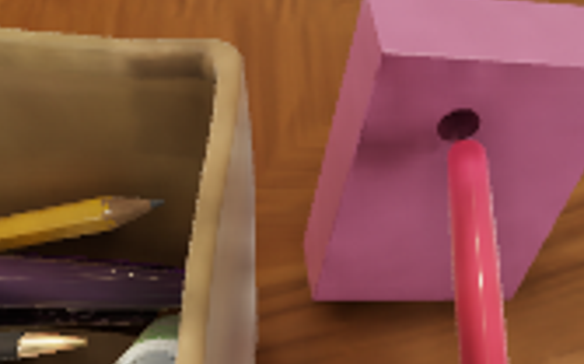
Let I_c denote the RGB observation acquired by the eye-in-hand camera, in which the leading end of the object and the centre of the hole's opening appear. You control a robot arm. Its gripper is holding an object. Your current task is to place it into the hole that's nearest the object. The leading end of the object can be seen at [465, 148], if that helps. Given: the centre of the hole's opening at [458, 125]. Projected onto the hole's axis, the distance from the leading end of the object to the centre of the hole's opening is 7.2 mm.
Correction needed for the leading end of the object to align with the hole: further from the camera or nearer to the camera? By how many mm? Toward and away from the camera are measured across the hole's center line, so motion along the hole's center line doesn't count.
0 mm
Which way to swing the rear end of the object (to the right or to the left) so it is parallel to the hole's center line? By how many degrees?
Right, 9°
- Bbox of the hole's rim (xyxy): [436, 109, 480, 141]
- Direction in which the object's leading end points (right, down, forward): [0.00, -0.85, 0.52]
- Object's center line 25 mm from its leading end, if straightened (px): [491, 232]
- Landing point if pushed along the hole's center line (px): [459, 125]
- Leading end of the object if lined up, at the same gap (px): [465, 148]
